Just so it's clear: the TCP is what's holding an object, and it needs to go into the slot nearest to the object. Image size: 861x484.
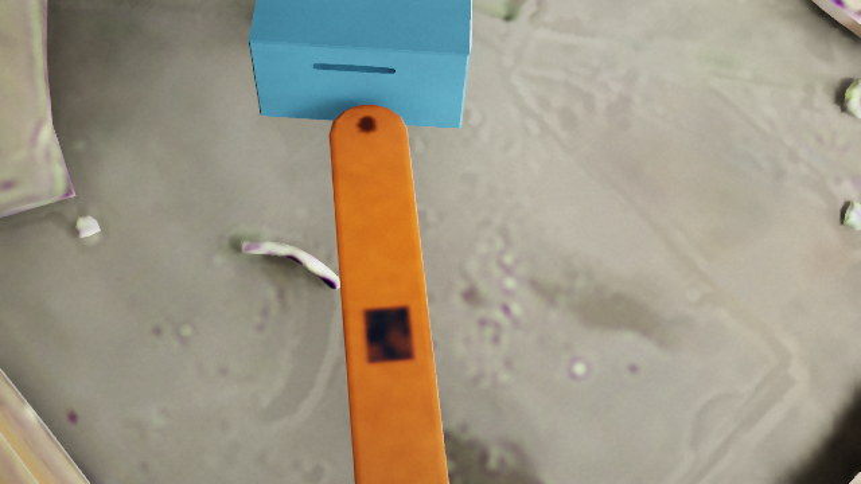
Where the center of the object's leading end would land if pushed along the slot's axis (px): [366, 99]
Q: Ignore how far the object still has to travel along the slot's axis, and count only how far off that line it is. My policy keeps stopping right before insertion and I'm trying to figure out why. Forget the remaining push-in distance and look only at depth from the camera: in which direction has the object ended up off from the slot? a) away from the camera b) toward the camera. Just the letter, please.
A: a
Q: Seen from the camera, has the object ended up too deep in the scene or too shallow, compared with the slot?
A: Too deep
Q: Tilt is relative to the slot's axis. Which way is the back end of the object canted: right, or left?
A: It's canted right.
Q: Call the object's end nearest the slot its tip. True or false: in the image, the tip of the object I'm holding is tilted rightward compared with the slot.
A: False
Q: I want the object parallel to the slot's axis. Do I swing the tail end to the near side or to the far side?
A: Near side
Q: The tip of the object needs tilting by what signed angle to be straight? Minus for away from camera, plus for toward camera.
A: -3°
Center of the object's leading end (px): [365, 105]
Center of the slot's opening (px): [353, 68]
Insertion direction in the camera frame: [0.05, -0.85, 0.53]
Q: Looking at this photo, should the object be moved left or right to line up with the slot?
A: It should be moved left.
